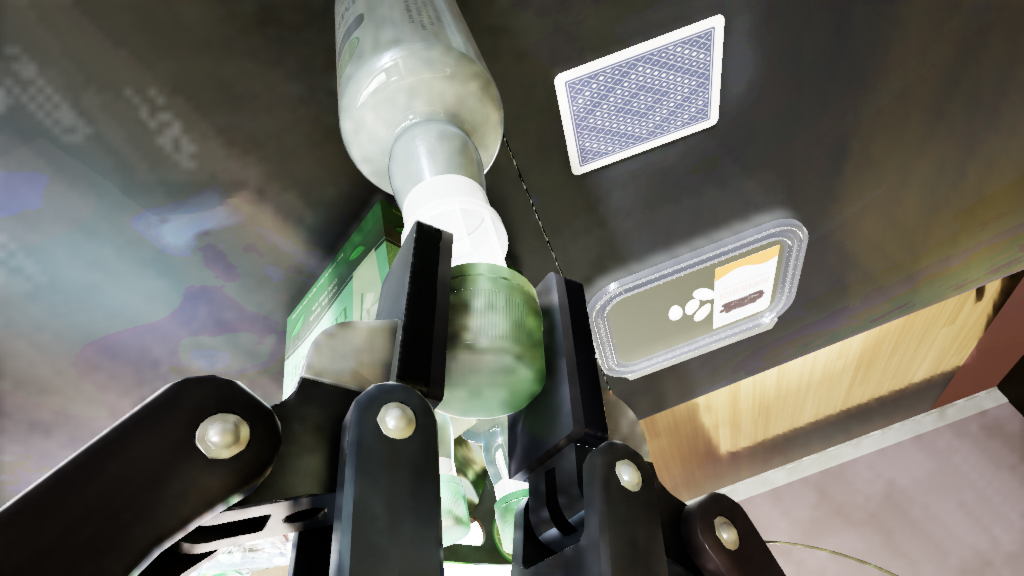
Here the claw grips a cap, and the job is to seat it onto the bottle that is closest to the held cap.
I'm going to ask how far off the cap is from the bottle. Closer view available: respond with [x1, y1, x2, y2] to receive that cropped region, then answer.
[350, 170, 570, 390]
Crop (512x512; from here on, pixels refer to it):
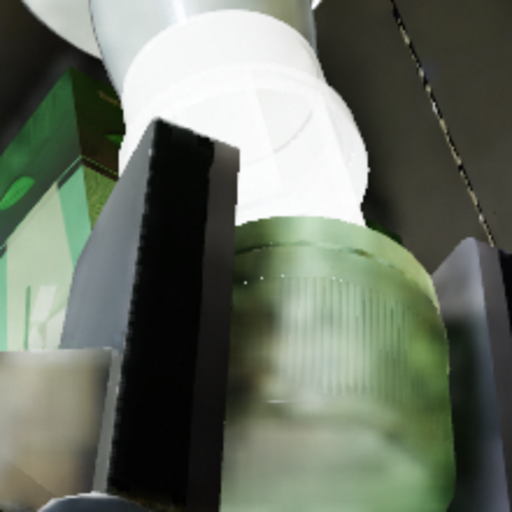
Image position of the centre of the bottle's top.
[267, 264]
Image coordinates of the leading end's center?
[300, 315]
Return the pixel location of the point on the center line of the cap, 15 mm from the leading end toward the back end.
[298, 450]
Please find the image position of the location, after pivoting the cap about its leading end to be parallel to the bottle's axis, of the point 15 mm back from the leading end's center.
[336, 449]
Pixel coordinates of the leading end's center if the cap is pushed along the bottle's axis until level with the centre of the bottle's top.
[289, 275]
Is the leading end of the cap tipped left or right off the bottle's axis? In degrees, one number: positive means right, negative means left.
12
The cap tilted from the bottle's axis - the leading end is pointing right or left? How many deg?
12° right
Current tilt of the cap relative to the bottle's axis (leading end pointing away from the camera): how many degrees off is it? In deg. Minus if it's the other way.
3
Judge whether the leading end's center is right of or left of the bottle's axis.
right
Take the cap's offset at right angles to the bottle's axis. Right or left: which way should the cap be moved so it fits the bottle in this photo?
left
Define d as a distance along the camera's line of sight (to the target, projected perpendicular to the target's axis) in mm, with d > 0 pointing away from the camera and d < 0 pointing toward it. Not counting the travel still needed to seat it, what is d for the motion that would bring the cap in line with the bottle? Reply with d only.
-2.1
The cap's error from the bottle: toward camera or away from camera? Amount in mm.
Away from camera, 2.1 mm.
